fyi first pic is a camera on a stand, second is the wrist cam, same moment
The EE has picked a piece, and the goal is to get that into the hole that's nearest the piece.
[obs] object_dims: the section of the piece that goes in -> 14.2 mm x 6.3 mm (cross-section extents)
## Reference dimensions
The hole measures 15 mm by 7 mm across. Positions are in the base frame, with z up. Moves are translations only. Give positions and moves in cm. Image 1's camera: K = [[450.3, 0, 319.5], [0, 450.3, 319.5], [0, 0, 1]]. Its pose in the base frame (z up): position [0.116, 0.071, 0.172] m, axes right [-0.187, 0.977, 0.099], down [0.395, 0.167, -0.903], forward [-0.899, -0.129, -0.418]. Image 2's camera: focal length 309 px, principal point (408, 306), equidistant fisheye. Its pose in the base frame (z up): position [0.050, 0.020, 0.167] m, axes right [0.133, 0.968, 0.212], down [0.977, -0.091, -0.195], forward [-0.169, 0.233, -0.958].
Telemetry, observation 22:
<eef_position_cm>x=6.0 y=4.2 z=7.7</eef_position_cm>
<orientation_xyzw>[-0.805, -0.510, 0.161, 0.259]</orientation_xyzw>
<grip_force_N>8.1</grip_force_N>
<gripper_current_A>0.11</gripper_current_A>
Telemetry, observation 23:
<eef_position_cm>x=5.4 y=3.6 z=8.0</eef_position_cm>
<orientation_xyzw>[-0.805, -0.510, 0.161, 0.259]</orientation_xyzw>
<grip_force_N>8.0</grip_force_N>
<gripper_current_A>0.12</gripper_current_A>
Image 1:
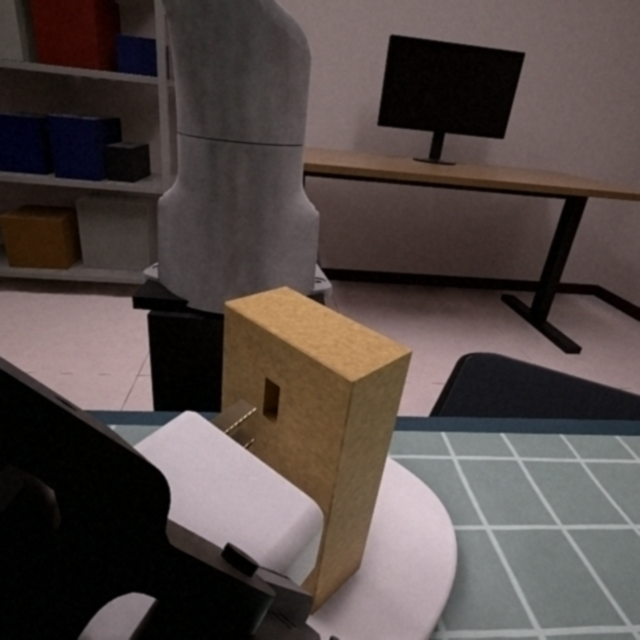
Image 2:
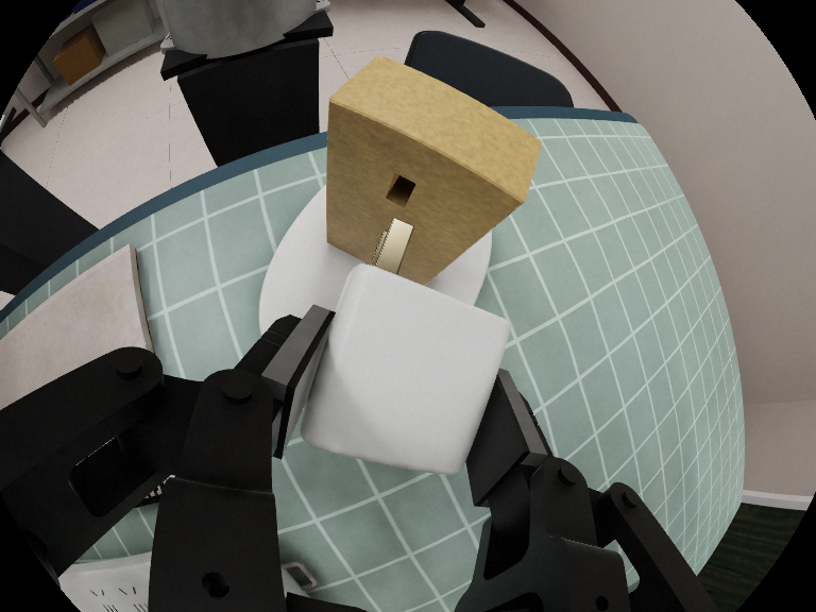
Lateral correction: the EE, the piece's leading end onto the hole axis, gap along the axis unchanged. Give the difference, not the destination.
x=-0.3 y=-0.4 z=-0.2
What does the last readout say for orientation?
[-0.805, -0.510, 0.161, 0.259]
